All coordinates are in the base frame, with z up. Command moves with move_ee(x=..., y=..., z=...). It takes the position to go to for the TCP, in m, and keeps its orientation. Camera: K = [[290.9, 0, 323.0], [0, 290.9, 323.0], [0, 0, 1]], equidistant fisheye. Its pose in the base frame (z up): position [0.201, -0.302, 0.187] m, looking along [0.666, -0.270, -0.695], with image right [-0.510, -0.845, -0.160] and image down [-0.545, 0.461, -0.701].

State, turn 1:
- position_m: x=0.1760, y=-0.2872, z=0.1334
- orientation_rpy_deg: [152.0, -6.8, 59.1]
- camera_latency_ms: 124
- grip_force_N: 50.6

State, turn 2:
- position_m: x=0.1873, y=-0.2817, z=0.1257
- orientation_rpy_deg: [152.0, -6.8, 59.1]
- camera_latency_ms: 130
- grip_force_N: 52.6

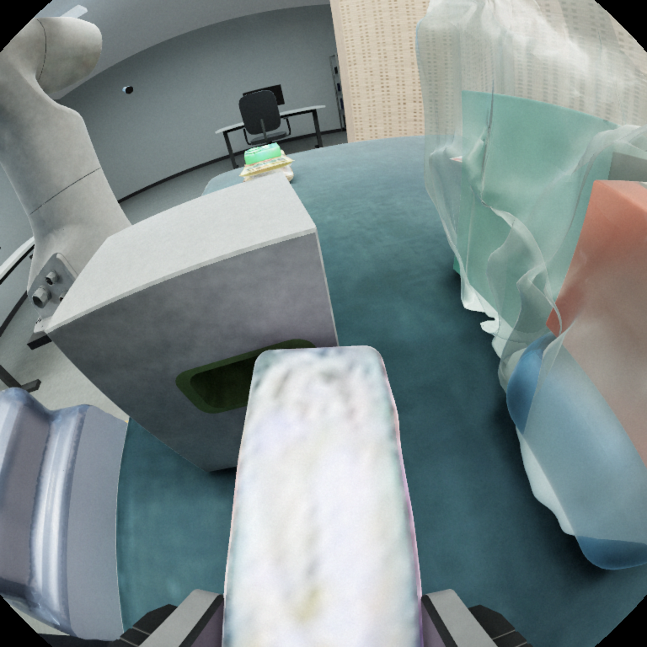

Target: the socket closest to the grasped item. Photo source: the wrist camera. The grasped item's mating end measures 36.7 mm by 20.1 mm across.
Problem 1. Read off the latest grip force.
52.6 N
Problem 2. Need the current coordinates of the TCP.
x=0.1873, y=-0.2817, z=0.1257
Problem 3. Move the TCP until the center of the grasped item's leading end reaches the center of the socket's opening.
move_ee(x=0.1991, y=-0.2610, z=0.1197)
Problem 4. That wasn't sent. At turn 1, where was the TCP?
x=0.1760, y=-0.2872, z=0.1334
